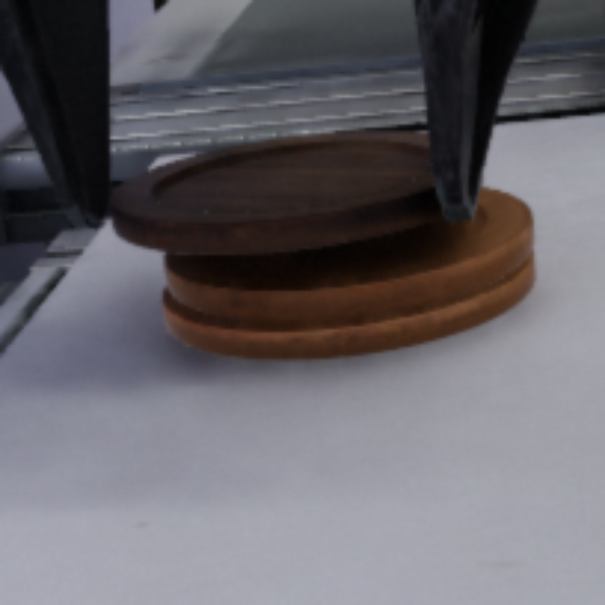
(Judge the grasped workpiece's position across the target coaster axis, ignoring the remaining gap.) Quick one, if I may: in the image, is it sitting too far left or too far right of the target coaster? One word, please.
left

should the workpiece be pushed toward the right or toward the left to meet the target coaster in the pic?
toward the right

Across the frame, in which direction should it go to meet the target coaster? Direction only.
right
